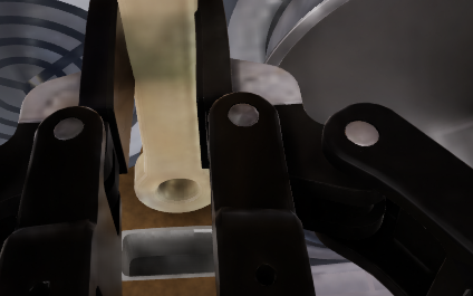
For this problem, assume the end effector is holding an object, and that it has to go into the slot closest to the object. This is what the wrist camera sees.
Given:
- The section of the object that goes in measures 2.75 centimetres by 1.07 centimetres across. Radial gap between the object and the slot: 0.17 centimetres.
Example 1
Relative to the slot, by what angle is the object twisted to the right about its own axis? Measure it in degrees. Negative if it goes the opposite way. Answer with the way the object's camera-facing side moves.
1
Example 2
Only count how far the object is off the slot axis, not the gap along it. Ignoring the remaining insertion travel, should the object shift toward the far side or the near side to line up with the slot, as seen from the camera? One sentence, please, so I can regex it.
It should shift toward the near side.
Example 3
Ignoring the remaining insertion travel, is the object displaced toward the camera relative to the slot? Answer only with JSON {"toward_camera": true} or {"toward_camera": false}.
{"toward_camera": false}
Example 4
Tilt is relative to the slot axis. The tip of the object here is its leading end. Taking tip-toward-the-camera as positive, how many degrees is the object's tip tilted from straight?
3 degrees
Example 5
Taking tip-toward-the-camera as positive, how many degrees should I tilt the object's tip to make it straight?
-3 degrees
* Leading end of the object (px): (180, 201)
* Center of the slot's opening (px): (170, 252)
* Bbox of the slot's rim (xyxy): [121, 229, 221, 276]
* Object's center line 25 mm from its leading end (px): (175, 155)
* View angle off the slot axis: 24°
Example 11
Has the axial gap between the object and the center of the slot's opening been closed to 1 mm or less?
Yes
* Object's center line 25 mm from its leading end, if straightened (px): (175, 160)
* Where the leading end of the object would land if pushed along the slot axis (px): (180, 202)
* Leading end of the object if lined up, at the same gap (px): (170, 250)
